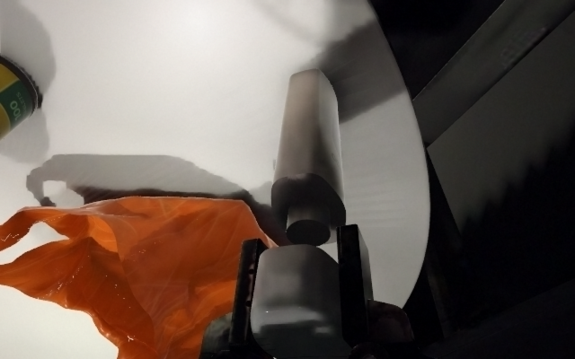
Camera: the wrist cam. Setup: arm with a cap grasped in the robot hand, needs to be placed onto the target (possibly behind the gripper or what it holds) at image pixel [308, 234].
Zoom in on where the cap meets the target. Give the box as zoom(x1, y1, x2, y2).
zoom(230, 149, 440, 359)
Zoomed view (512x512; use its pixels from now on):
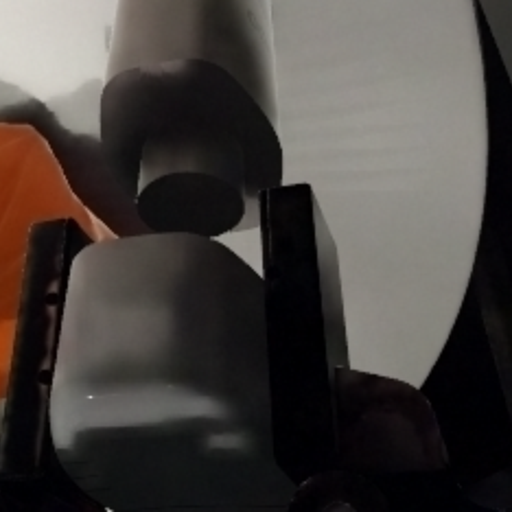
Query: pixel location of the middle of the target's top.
(190, 208)
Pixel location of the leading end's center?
(185, 327)
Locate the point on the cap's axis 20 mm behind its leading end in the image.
(177, 466)
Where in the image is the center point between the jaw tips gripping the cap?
(183, 229)
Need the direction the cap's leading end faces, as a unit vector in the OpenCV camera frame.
[0.09, -0.68, 0.73]
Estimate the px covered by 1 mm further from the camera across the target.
3.8
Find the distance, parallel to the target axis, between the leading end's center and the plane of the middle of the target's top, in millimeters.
23.3 mm
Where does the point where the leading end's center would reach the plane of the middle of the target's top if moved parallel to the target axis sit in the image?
(191, 202)
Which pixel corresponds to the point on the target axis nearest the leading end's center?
(183, 333)
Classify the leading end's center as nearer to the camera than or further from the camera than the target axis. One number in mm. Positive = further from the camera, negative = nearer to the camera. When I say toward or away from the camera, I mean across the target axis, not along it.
-1.6
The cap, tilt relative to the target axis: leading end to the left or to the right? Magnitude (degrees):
0 deg
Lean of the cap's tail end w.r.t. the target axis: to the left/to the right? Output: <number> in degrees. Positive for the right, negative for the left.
0
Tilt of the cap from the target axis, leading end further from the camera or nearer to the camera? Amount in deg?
Nearer, 1 deg
